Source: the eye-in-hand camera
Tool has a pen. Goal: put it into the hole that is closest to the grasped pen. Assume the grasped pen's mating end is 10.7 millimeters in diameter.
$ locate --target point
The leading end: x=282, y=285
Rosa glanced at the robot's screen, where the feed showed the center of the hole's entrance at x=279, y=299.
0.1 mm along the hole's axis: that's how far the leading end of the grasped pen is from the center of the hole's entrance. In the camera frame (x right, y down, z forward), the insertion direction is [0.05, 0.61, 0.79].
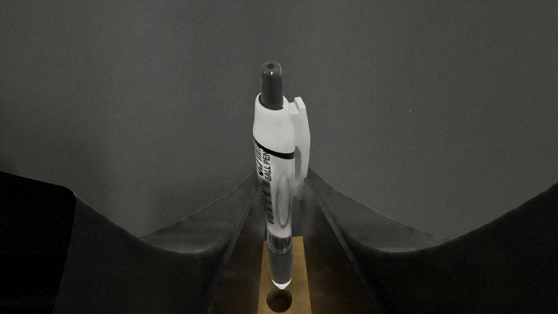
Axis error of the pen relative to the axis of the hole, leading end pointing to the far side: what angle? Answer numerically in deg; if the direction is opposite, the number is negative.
0
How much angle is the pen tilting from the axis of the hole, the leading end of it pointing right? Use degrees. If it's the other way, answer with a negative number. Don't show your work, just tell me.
-1
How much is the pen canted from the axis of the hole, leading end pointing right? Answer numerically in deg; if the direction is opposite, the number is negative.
-1
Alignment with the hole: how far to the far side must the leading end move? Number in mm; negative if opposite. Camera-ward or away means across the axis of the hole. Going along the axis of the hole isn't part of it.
-6.4
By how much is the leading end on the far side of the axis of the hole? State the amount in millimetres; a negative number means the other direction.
6.4
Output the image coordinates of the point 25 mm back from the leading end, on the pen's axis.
x=281, y=268
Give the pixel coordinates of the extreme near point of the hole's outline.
x=281, y=312
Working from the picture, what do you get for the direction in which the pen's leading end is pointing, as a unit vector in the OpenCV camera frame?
[0.02, 0.61, 0.79]
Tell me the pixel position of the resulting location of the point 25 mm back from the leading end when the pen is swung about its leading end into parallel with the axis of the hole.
x=279, y=267
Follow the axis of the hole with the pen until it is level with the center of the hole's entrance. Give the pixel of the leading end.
x=282, y=285
